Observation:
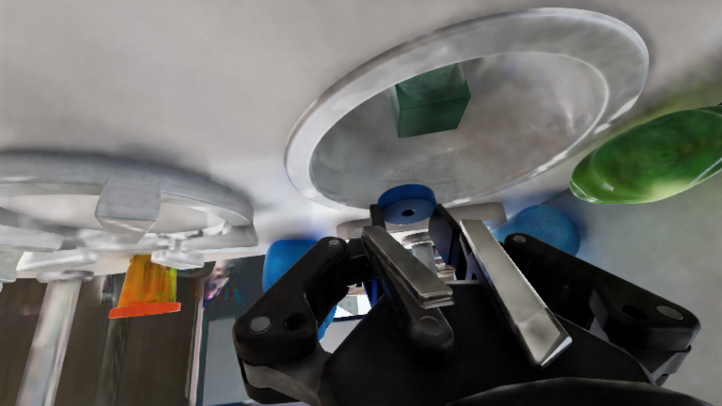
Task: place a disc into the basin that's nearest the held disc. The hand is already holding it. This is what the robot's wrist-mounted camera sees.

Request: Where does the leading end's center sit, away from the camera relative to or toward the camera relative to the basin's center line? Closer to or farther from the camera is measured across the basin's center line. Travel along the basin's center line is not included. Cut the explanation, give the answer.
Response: away

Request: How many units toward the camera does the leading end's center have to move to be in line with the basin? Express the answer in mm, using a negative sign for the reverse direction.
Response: 18.2

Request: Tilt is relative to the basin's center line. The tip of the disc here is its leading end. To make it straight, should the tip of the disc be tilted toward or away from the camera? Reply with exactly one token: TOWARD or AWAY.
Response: TOWARD

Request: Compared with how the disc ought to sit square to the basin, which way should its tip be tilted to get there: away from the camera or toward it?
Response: Toward it

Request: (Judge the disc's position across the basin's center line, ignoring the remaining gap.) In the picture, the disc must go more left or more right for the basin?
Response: More right
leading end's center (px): x=405, y=199
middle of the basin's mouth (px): x=440, y=166
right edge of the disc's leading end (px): x=434, y=192
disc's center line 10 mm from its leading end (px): x=407, y=212
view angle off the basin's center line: 66°
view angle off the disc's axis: 59°
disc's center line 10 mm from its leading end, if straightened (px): x=408, y=214
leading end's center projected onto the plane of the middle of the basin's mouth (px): x=403, y=187
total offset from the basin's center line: 29.6 mm
